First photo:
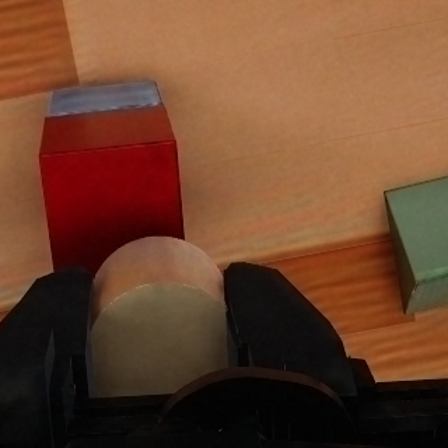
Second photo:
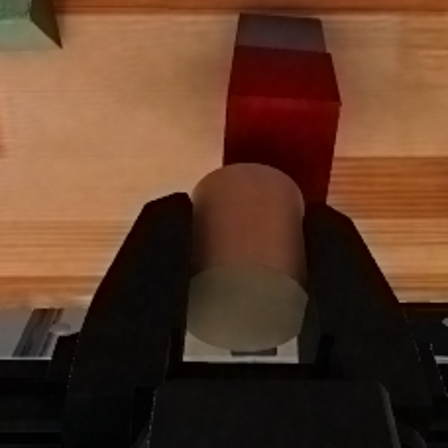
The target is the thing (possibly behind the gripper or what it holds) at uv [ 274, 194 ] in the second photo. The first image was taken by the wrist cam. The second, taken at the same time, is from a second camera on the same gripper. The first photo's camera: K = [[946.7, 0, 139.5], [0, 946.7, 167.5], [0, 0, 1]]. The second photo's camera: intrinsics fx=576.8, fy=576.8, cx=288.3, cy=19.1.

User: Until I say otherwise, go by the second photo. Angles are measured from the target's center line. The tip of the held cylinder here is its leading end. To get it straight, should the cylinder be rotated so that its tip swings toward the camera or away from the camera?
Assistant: Away from the camera

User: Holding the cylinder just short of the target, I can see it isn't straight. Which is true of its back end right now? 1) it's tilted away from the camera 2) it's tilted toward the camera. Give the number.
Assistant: 1

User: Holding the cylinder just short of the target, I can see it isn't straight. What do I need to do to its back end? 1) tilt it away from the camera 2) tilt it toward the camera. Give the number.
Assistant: 2

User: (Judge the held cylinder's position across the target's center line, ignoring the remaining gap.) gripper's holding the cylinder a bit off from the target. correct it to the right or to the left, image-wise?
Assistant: to the right

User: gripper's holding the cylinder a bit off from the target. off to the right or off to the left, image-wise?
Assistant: to the left

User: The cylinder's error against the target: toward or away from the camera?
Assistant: Toward

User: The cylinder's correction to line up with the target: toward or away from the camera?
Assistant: Away

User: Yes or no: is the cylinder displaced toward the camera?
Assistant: Yes
